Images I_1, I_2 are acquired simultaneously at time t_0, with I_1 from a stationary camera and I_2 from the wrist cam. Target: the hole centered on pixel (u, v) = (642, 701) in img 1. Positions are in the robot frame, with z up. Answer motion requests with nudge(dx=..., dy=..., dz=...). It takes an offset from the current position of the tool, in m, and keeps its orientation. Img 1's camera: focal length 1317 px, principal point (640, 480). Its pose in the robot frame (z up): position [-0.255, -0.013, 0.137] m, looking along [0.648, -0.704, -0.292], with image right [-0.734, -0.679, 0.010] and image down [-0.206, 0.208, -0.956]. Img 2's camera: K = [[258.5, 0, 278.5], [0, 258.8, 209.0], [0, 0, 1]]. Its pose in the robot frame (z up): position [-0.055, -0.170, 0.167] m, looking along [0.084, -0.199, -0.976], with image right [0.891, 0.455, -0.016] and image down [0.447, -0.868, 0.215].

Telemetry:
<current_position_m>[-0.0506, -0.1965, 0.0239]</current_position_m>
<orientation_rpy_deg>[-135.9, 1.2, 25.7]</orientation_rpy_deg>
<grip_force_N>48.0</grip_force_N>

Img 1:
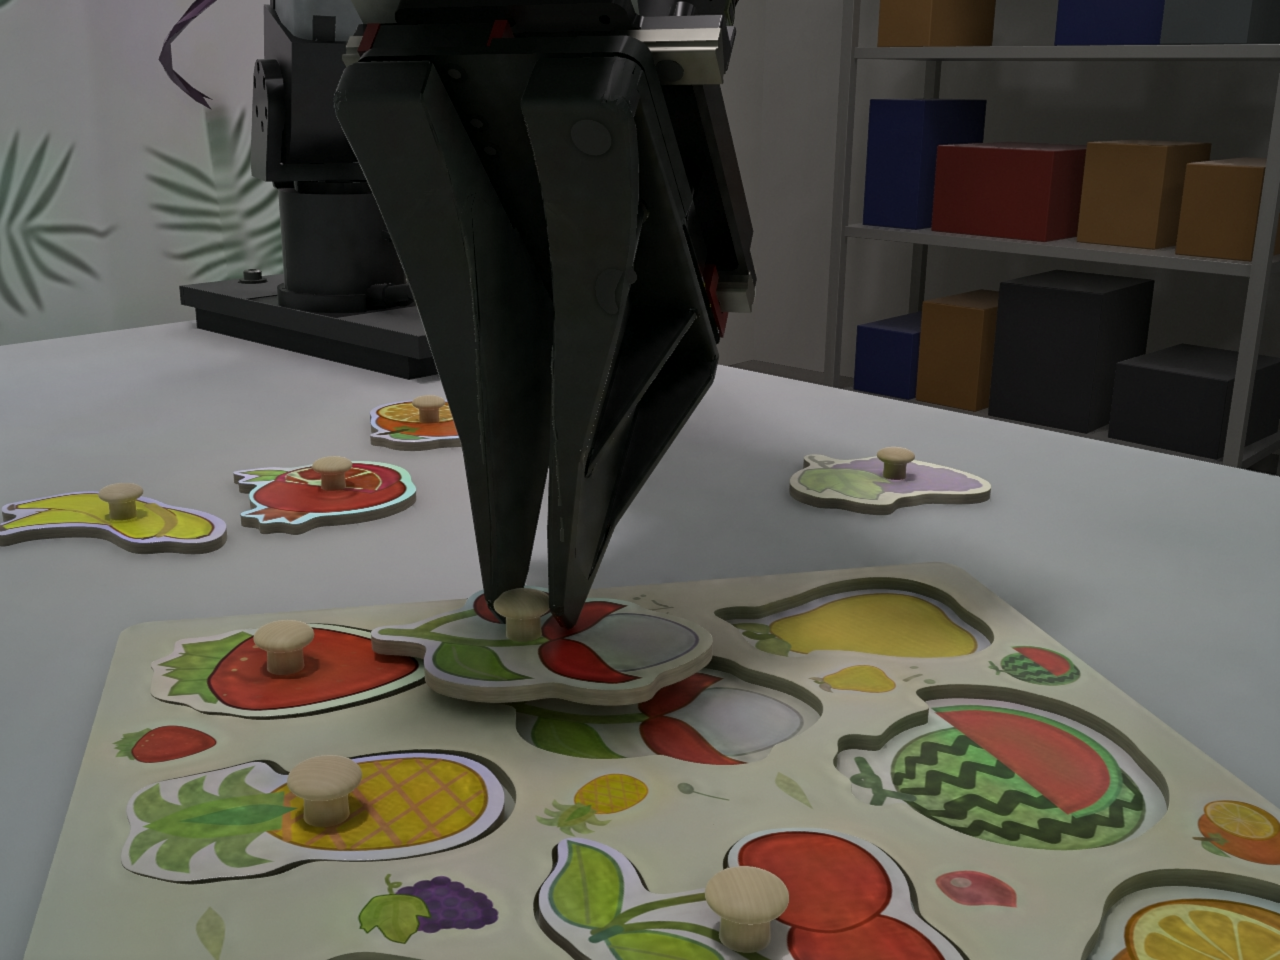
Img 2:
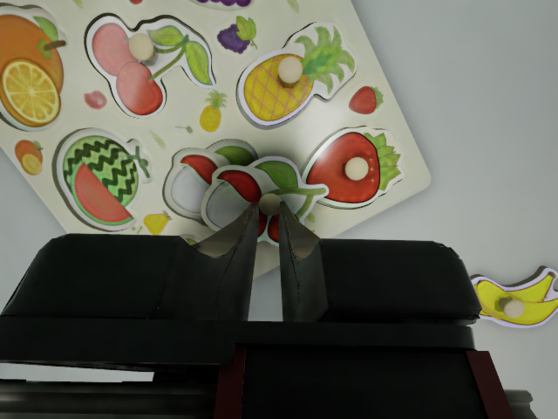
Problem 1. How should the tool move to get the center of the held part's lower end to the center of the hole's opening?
nudge(dx=-0.0276, dy=-0.0040, dz=-0.0043)
